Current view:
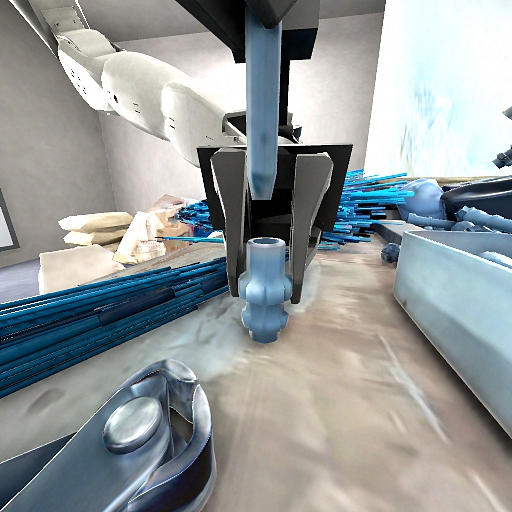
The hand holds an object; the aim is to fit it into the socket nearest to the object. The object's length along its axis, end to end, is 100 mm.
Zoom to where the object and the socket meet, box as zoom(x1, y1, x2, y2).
zoom(100, 20, 340, 260)
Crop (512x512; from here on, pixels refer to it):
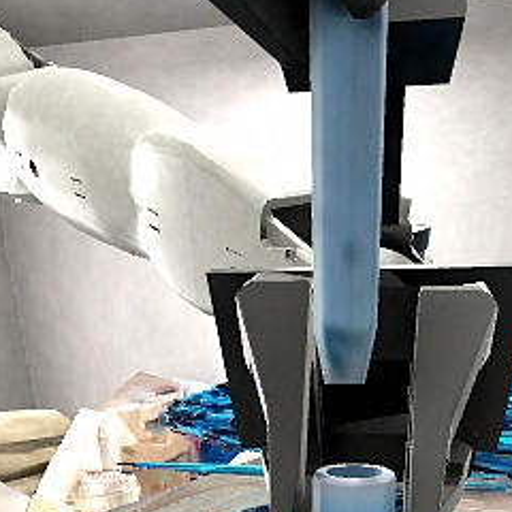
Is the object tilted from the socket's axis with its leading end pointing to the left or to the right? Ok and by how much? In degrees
1° left
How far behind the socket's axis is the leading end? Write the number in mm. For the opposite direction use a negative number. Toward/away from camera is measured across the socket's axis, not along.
-1.6
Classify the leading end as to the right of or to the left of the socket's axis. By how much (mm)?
1.8 mm left
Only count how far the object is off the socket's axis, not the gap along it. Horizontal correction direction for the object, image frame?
right
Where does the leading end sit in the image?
x=344, y=383
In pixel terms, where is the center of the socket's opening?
x=354, y=471
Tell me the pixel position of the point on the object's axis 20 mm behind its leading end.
x=346, y=251
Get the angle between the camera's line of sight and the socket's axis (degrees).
78
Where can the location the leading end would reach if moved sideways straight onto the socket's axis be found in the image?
x=354, y=383
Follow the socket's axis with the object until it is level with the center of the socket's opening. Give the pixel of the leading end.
x=344, y=473
